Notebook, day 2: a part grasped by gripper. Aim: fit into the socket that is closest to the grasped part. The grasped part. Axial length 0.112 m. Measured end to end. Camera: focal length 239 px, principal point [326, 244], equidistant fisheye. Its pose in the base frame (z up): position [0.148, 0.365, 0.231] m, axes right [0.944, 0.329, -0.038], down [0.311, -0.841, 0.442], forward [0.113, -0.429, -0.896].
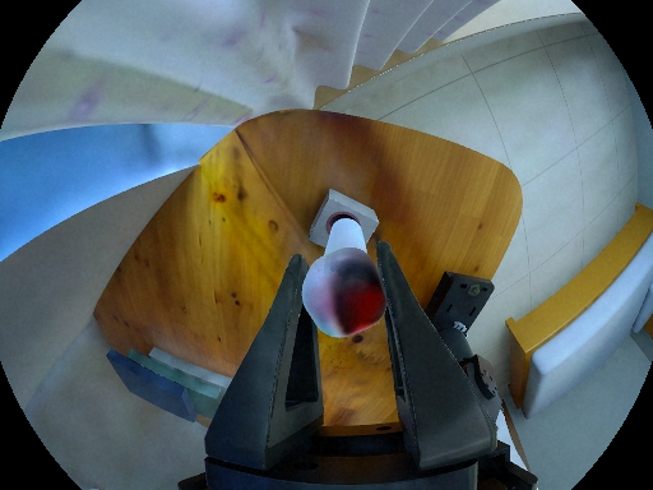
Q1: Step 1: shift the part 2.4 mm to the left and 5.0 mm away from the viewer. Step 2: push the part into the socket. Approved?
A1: No. Swing the part's tail end 9.7° away from the viewer, pivoting on its leading end. Then make that move, and slide it straight in.
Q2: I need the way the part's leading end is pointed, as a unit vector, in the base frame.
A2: [0.09, -0.14, -0.99]
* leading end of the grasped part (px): [346, 233]
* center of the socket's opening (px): [343, 227]
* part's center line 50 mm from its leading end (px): [347, 253]
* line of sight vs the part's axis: 13.8°
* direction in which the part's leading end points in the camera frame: [0.08, -0.29, 0.96]
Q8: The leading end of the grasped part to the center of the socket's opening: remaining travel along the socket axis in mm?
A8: Can't tell exactly from this far: about 19 to 41 mm. A closer look would settle it.
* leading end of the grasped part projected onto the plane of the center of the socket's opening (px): [345, 221]
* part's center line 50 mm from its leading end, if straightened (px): [349, 266]
